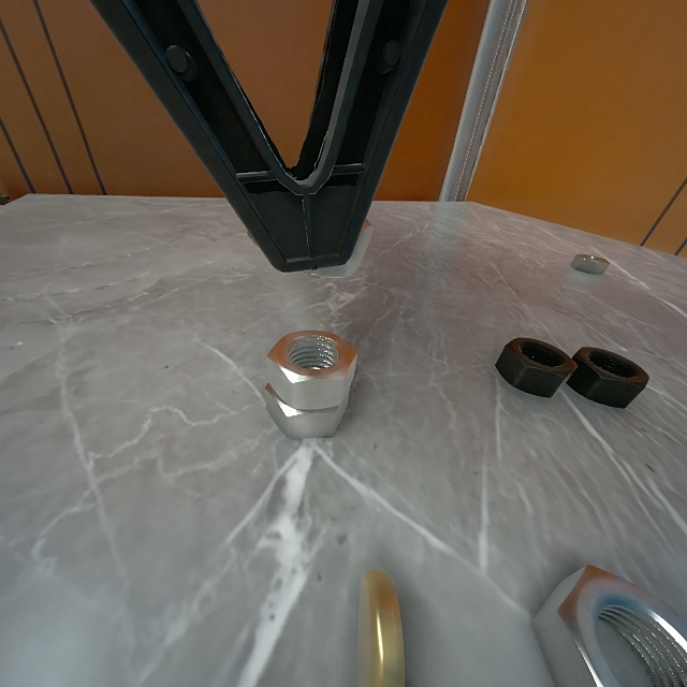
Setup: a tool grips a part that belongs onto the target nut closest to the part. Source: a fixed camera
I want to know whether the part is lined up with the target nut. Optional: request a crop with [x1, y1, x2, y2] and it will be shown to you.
[180, 170, 410, 400]
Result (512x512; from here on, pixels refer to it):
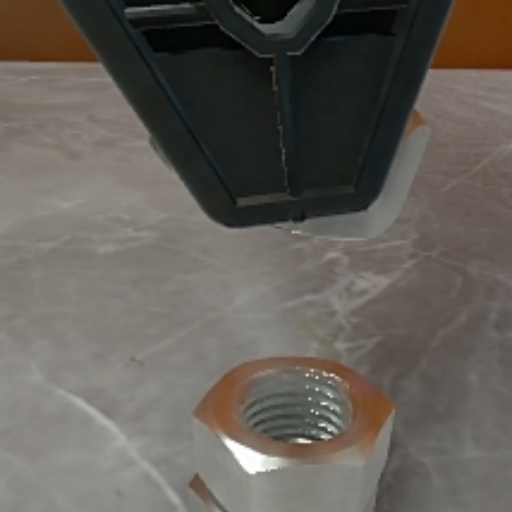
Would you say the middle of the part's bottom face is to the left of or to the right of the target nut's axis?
Left
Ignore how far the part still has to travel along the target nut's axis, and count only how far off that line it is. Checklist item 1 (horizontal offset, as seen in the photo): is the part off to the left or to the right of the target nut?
Left
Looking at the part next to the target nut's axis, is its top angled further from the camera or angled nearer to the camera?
Further
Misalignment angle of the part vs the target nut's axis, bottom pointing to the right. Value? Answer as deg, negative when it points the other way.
-14.1
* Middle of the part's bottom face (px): [279, 192]
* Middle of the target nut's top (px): [296, 401]
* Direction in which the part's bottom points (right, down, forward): [-0.33, 0.80, 0.50]
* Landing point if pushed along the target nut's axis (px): [276, 399]
